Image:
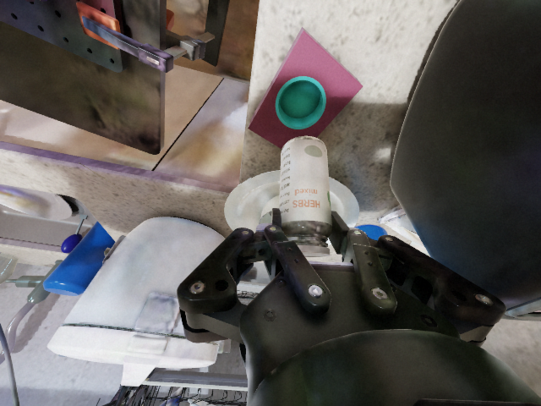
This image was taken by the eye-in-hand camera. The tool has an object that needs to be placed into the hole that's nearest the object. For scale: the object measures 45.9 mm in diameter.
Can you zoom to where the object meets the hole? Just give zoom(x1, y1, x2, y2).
zoom(200, 30, 460, 290)
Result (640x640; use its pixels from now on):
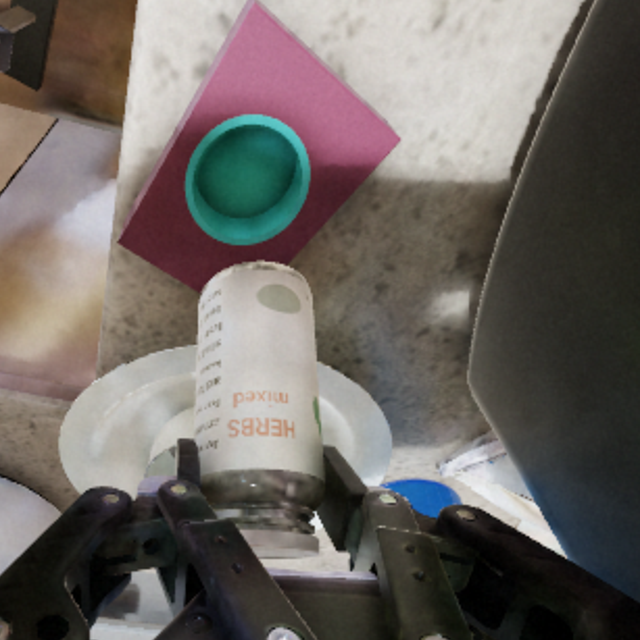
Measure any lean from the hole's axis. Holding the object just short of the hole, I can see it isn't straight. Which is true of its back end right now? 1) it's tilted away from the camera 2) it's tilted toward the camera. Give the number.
1
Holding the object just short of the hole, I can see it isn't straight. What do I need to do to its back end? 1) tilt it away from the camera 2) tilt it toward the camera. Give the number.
2
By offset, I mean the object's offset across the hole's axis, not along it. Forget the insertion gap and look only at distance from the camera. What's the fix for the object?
Move it toward the camera.
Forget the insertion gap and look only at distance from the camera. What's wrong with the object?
Too far from the camera.
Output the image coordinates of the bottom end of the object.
[254, 294]
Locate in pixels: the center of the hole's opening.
[246, 186]
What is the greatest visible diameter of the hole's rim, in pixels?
118 px
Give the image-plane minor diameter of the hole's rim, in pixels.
106 px
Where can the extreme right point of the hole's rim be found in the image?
[302, 175]
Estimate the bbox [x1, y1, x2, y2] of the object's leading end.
[202, 258, 308, 324]
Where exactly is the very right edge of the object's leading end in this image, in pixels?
[308, 289]
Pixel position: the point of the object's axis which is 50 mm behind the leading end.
[255, 403]
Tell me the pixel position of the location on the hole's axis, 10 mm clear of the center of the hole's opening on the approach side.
[247, 196]
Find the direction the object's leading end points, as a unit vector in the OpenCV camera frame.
[0.05, -0.93, 0.36]
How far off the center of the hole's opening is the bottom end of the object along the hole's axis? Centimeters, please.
3.99 cm
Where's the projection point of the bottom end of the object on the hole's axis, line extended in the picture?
[250, 229]
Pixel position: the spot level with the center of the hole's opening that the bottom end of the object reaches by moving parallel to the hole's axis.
[250, 248]
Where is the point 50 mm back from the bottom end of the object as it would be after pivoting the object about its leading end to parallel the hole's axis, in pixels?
[261, 375]
